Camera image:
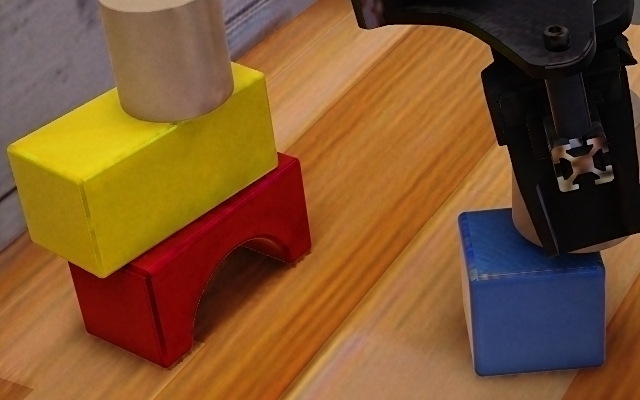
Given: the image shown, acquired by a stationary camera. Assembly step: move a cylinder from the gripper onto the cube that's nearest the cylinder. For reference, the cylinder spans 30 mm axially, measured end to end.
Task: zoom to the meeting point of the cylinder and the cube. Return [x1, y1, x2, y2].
[360, 90, 640, 370]
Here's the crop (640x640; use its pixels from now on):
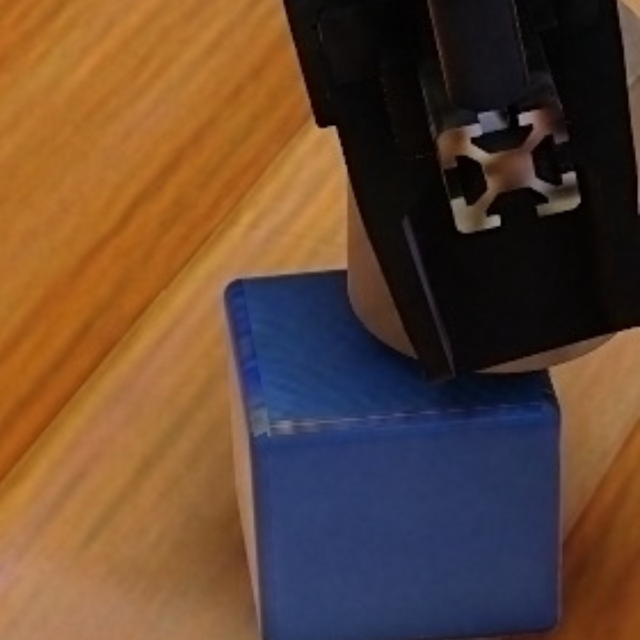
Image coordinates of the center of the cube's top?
(385, 337)
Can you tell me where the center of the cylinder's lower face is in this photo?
(491, 291)
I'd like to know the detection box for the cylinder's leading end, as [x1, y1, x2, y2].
[347, 211, 636, 377]
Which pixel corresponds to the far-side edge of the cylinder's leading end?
(487, 211)
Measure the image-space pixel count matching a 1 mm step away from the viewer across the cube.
5.6
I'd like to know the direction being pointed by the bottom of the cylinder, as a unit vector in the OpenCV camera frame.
[0.09, 0.82, 0.56]
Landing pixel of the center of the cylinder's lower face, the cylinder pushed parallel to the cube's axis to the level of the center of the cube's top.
(491, 313)
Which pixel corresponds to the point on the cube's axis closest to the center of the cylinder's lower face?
(384, 314)
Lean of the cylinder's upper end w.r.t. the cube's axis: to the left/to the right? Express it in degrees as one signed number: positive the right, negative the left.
2
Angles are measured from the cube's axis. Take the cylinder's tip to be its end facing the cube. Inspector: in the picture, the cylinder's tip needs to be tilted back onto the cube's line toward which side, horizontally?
Right
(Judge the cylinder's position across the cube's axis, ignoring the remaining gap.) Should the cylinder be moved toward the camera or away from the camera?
toward the camera
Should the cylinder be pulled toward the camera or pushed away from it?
pulled
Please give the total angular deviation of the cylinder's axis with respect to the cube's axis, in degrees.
2 deg
